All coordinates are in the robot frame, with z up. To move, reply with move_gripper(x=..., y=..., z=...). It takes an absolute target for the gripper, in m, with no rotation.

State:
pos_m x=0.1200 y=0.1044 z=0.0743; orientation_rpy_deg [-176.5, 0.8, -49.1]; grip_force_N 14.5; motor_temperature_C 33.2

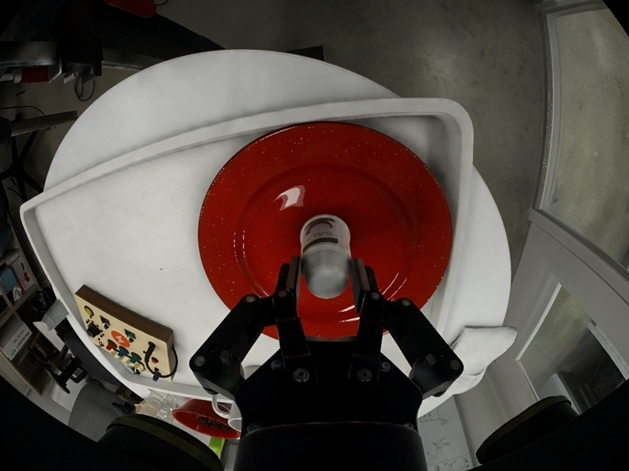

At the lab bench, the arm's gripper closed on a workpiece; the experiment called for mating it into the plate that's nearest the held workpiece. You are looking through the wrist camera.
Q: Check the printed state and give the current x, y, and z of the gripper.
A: x=0.1200 y=0.1044 z=0.0743
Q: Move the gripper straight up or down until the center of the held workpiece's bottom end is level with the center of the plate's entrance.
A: move_gripper(x=0.1200, y=0.1044, z=0.0676)
